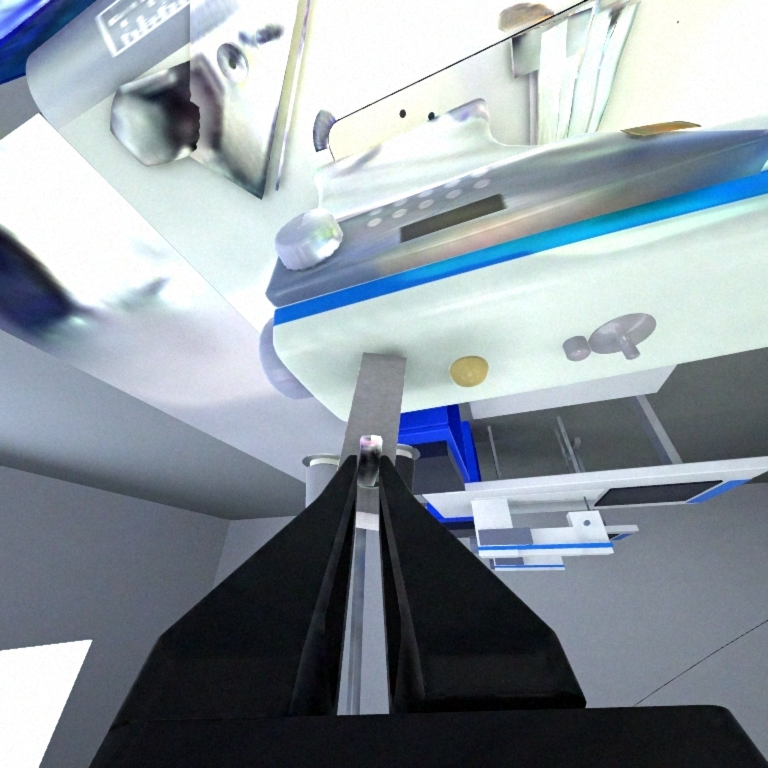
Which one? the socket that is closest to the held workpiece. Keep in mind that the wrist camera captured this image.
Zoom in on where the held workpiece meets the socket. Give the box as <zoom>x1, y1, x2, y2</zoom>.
<zoom>280, 400, 410, 530</zoom>
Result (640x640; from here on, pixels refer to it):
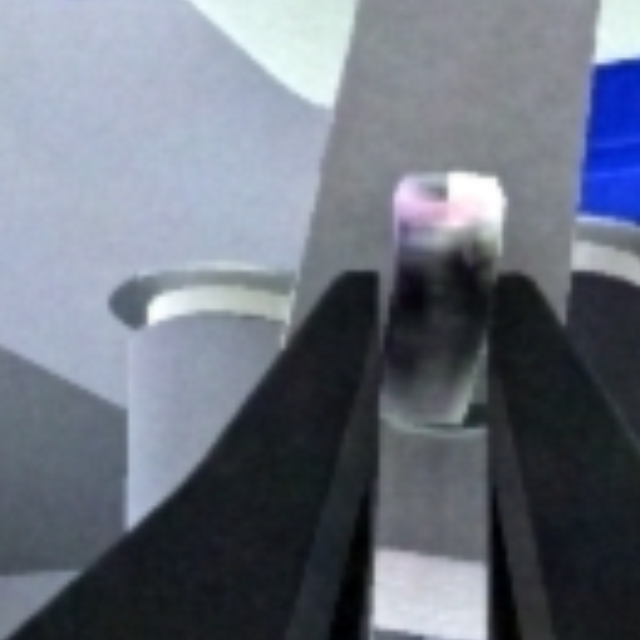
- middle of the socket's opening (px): (453, 389)
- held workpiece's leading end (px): (422, 399)
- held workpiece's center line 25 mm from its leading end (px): (448, 208)
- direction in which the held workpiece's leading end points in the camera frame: [-0.11, 0.74, 0.66]
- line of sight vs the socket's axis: 17 degrees
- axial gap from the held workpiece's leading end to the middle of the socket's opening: 15.6 mm
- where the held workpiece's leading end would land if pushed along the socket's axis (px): (418, 450)

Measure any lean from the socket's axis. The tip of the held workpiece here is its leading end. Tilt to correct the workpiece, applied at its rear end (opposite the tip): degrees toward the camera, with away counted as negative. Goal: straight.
14°

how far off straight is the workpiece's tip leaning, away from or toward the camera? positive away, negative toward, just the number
-14°

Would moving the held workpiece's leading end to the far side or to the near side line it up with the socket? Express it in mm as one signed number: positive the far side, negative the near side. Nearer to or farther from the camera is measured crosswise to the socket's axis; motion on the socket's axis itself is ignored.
5.7

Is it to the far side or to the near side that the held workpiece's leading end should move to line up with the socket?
far side

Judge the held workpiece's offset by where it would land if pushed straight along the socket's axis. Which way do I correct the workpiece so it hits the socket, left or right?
right

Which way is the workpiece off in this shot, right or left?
It's off to the left.

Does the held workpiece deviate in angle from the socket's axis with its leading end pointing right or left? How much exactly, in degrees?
left, 2 degrees

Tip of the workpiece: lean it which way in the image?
Right
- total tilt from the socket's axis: 14 degrees
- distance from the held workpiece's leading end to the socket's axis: 6.2 mm
